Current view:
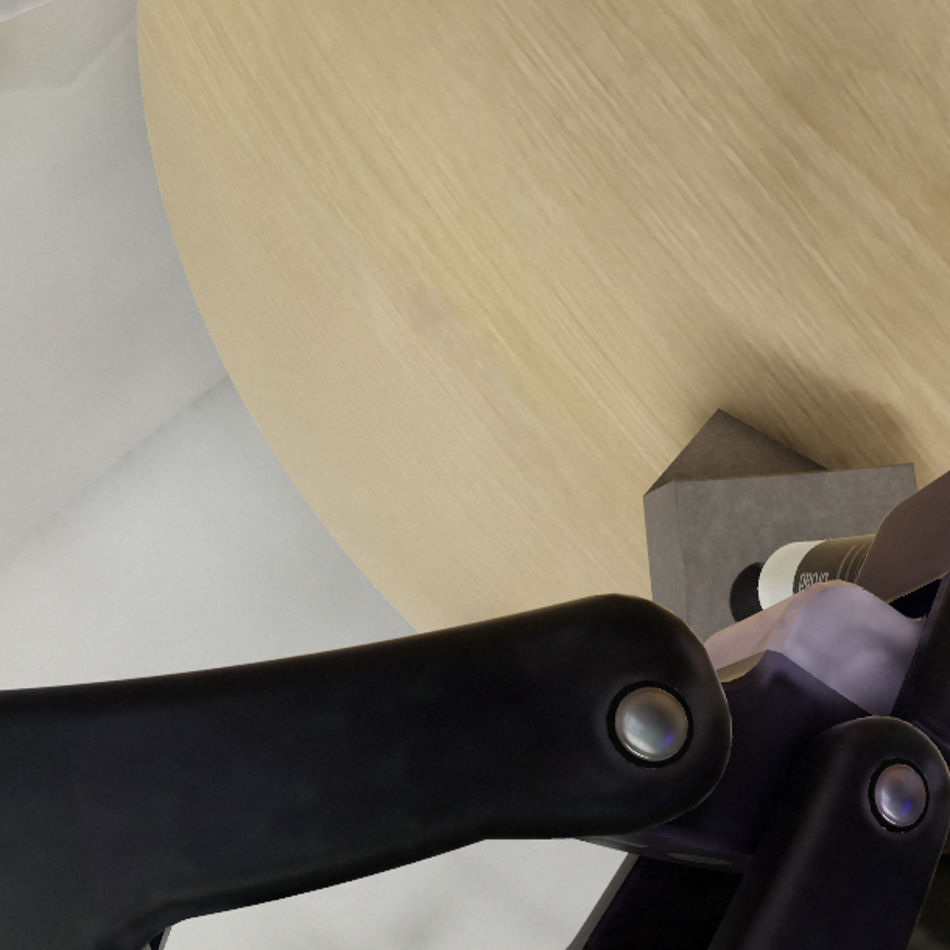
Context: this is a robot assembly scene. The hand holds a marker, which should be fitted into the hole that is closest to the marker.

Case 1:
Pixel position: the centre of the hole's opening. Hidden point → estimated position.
x=768, y=600
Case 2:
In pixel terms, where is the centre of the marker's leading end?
x=802, y=588
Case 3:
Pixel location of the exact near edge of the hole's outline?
x=729, y=597
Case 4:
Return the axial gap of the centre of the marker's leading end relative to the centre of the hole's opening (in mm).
38.4 mm
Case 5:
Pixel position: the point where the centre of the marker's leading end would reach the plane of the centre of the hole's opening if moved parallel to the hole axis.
x=743, y=586
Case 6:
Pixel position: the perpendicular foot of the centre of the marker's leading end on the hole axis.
x=833, y=604
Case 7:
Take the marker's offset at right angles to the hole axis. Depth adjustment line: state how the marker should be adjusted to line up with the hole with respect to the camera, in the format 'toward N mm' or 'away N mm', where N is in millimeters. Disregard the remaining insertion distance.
away 6.4 mm
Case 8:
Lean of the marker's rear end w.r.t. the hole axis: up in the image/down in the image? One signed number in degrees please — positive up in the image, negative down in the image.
0.1
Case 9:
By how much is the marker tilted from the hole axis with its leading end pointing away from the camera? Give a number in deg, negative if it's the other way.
-0.4
